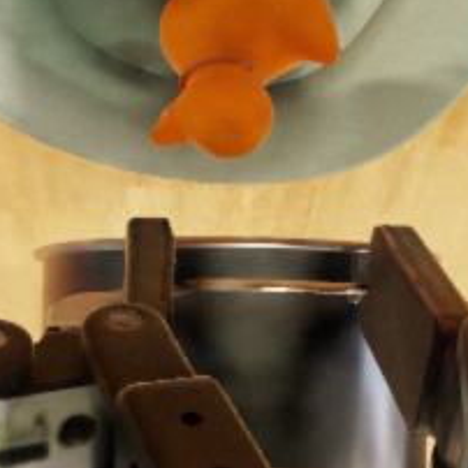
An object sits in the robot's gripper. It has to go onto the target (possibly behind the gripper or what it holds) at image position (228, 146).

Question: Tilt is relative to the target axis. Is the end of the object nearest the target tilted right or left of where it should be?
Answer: right

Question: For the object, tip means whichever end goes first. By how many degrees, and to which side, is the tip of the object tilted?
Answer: 2° to the right

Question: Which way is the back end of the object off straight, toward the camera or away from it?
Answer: Away from the camera, by 26°.

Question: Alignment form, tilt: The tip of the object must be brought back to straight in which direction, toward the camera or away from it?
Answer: The tip must be brought back 26° away from the camera.
